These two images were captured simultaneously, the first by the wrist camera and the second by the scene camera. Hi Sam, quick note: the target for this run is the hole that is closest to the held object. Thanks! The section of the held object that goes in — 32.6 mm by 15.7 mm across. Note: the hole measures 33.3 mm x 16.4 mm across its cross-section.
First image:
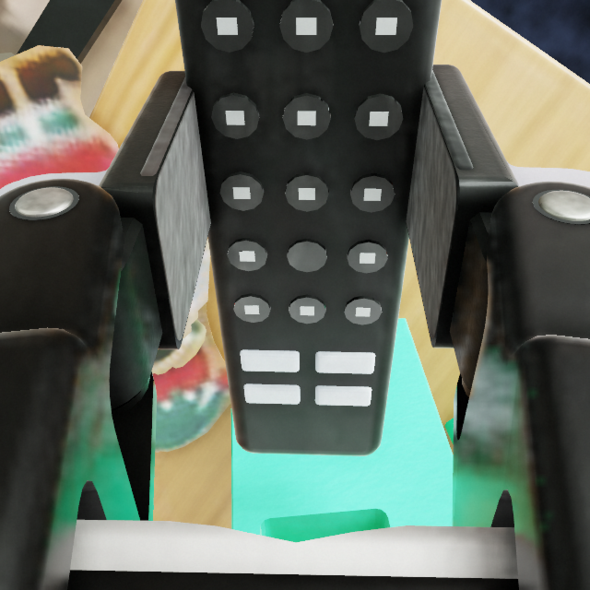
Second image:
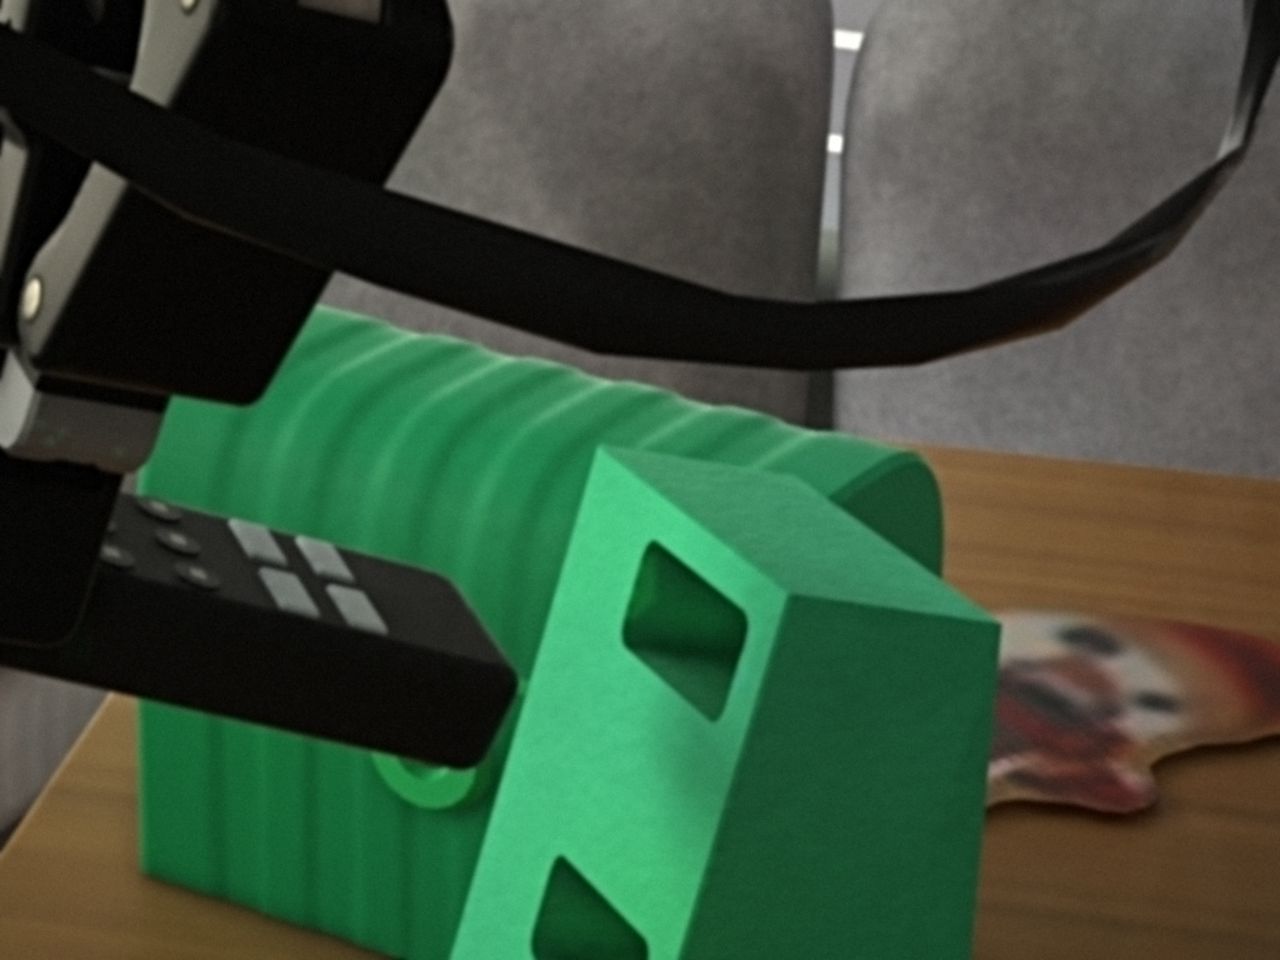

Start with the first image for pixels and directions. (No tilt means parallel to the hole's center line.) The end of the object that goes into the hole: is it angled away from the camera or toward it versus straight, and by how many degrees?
Away from the camera, 6°
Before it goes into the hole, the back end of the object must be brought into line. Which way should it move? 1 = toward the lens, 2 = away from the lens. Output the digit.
2
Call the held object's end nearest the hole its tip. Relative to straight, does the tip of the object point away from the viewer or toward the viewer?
away
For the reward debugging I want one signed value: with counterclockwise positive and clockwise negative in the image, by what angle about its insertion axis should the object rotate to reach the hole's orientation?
7°
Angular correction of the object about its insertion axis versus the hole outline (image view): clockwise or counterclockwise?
counterclockwise
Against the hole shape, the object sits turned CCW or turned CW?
CW
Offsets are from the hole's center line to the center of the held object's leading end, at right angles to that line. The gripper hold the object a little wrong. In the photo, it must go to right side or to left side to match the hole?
Right side
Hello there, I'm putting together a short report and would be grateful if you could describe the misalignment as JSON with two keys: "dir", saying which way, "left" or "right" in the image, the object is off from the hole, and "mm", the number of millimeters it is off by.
{"dir": "left", "mm": 3.9}
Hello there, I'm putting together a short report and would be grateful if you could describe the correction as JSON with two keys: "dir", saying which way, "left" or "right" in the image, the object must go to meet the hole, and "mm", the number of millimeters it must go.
{"dir": "right", "mm": 3.9}
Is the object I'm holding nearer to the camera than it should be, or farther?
It's farther than it should be.
